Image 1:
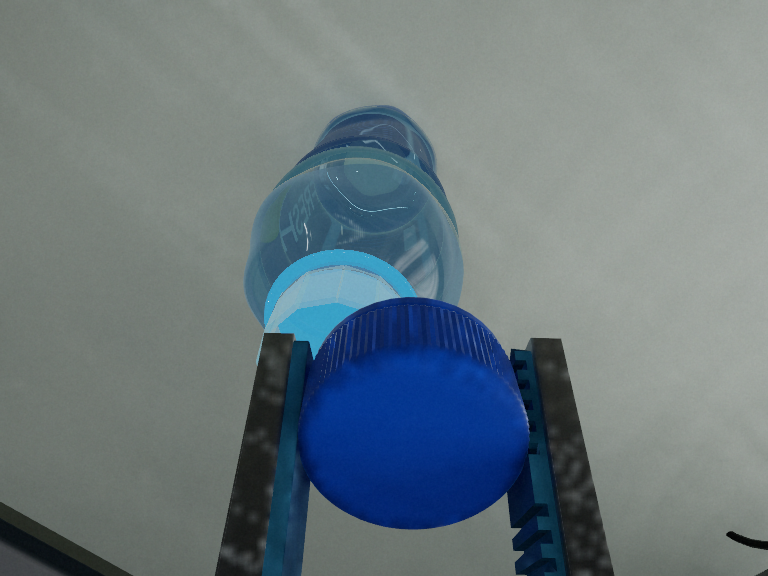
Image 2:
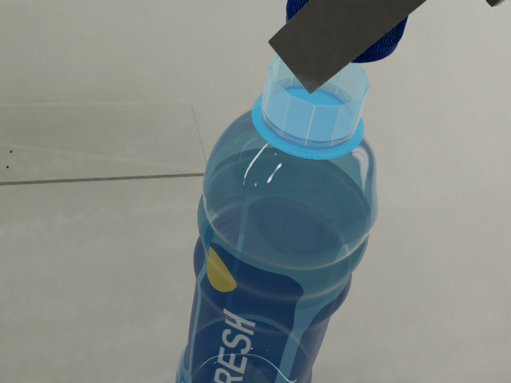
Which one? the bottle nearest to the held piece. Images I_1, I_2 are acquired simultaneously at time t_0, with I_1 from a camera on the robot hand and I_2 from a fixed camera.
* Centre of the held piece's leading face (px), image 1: (410, 382)
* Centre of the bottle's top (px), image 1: (334, 367)
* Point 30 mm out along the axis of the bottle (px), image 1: (315, 463)
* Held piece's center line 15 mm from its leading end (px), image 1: (412, 431)
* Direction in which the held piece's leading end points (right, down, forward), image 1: [0.02, -0.44, 0.90]
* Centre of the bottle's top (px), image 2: (319, 75)
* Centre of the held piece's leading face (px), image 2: (341, 30)
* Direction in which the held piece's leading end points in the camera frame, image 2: [-0.15, 0.71, 0.69]
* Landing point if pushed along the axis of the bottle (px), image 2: (336, 51)
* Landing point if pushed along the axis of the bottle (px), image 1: (409, 357)
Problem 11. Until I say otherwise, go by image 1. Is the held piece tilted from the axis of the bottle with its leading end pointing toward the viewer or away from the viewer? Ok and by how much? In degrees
0°
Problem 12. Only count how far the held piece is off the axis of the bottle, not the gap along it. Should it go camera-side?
No.
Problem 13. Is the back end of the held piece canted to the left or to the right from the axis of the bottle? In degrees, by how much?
1° right
